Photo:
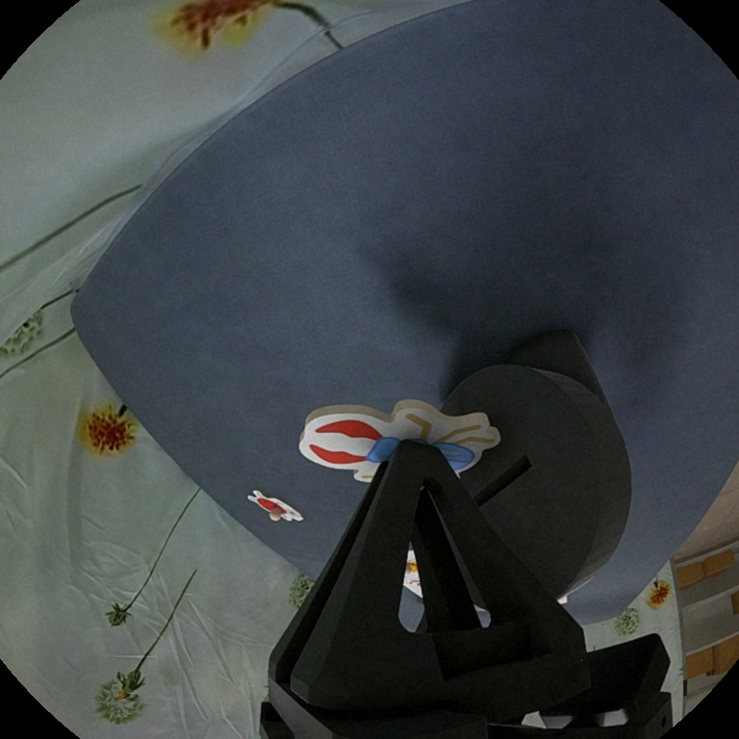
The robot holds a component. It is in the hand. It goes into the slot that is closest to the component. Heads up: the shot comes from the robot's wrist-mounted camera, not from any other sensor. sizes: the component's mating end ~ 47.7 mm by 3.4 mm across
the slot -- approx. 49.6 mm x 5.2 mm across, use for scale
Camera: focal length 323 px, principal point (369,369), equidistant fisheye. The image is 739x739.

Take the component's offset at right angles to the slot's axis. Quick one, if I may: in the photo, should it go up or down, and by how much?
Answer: Down, 13.8 mm
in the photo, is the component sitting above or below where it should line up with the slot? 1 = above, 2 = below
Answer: 1
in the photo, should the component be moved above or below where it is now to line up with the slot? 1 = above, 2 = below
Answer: 2
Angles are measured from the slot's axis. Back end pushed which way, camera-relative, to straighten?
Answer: Toward the camera.
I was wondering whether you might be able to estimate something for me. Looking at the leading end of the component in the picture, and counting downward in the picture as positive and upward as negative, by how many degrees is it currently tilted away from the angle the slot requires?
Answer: +8°
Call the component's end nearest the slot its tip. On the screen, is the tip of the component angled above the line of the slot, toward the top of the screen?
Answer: No
